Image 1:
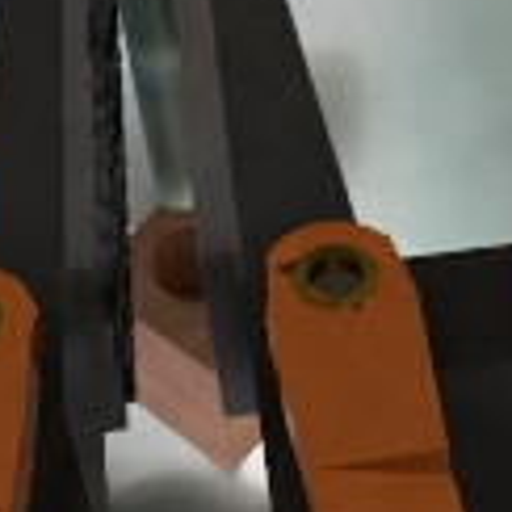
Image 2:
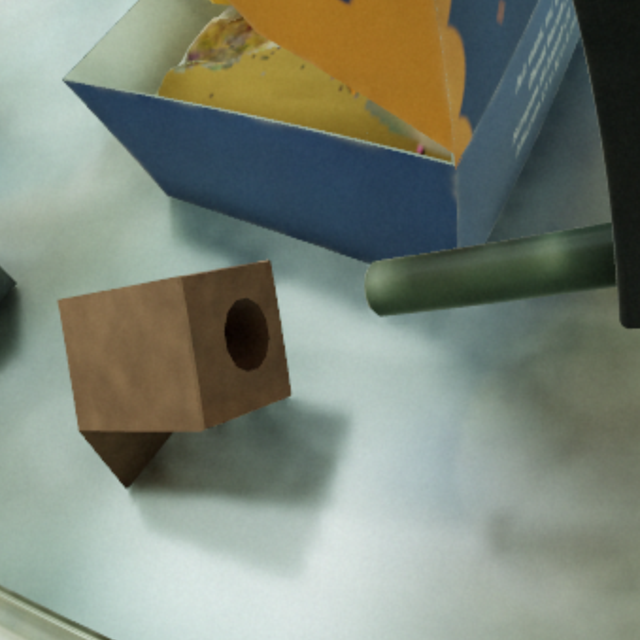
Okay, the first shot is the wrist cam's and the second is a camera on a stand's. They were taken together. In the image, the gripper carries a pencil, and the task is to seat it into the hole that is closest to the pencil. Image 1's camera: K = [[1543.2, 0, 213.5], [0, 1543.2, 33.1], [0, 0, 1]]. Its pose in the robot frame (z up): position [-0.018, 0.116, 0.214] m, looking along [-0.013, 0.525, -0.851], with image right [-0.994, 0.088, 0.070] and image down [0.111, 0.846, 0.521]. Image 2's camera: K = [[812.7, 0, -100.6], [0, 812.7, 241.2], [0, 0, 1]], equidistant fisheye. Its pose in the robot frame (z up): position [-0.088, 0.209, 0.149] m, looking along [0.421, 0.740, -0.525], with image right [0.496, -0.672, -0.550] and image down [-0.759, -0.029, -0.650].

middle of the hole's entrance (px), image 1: (193, 263)
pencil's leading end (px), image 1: (185, 190)
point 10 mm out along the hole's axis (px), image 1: (188, 226)
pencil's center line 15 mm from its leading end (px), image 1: (172, 115)
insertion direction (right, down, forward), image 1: [0.06, 0.64, 0.76]
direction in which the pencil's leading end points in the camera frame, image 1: [0.09, 0.69, 0.71]
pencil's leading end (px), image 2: (373, 289)
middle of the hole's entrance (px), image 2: (247, 334)
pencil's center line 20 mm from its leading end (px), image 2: (497, 272)
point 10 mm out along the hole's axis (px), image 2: (293, 328)
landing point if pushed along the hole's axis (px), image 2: (225, 313)
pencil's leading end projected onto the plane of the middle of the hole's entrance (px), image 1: (200, 303)
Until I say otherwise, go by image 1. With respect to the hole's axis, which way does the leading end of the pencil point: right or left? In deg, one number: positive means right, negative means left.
+1
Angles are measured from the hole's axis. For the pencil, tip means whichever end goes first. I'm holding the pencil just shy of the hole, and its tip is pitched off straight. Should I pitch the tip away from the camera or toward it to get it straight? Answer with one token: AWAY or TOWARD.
AWAY
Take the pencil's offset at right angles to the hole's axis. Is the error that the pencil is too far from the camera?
No
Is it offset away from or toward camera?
Toward
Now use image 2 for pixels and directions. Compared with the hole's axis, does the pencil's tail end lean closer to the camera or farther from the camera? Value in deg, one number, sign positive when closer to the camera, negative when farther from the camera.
-4
